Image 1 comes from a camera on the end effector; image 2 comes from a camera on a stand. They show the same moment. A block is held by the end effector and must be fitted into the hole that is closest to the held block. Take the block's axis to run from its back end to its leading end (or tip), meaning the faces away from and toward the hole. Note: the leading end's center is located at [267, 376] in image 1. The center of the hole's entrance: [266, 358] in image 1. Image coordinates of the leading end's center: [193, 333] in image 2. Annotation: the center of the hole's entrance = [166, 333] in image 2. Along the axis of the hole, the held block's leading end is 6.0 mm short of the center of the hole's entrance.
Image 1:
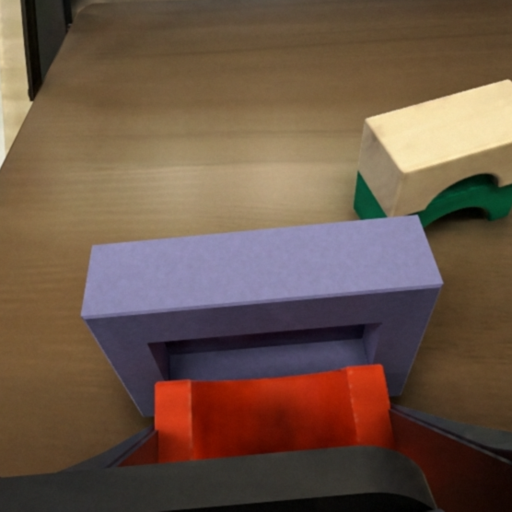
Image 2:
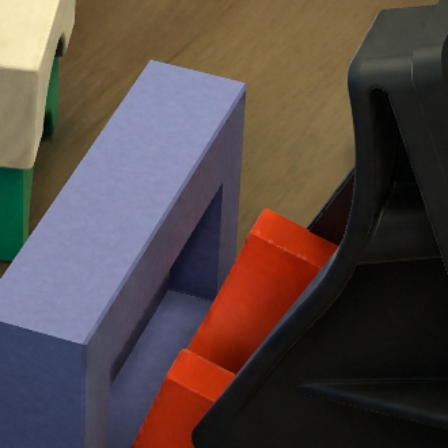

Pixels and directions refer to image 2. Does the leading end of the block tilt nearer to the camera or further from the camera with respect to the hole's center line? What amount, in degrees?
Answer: nearer, 11°
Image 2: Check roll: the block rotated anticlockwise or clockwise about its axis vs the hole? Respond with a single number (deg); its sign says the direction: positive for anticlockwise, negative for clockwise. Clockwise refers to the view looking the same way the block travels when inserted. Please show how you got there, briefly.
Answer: Across its leading end, its midline runs from [171, 379] to [216, 286]
Matched to the hole, that would run from [172, 378] to [216, 287]
So it's rolled about 1° clockwise
So: -1
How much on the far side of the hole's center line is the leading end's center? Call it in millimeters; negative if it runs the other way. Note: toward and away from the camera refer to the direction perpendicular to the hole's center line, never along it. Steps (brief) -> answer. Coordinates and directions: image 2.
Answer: Image 2: leading end at [193, 333], hole at [166, 333]
Image 1: leading end at [267, 376], hole at [266, 358]
Let g be the gap along the axis, d the offset away from image 2's camera, and s the offset downward in image 2
s ≈ -1.4 mm
In image 2 it looks 5.5 mm out along the axis: 0.97 g + 0.25 d = 5.5
In image 1 it looks -0.2 mm across the axis (right is positive): 0.74 d - 0.68 s = -0.2
Solving: g = 6.1 mm, d = -1.6 mm
So: -1.6
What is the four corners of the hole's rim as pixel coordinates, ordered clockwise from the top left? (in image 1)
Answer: [146, 343], [382, 322], [370, 372], [168, 389]
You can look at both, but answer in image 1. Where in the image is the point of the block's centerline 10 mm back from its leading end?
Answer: [271, 415]
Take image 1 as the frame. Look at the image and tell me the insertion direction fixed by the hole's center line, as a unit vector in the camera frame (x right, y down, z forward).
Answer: [-0.05, -0.71, 0.70]
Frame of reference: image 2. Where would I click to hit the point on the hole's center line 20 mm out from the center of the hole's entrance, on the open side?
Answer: [257, 358]
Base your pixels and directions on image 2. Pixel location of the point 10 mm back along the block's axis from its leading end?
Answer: [236, 356]
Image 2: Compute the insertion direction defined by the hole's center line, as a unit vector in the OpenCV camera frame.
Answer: [-0.93, -0.24, 0.27]
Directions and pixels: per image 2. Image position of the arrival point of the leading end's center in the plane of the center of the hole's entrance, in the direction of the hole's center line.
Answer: [166, 326]
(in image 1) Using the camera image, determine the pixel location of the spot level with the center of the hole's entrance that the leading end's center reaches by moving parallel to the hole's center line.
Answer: [265, 355]
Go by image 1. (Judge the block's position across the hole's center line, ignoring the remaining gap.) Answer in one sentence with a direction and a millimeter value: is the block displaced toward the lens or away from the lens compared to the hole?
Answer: It is displaced 2.1 mm toward the lens.
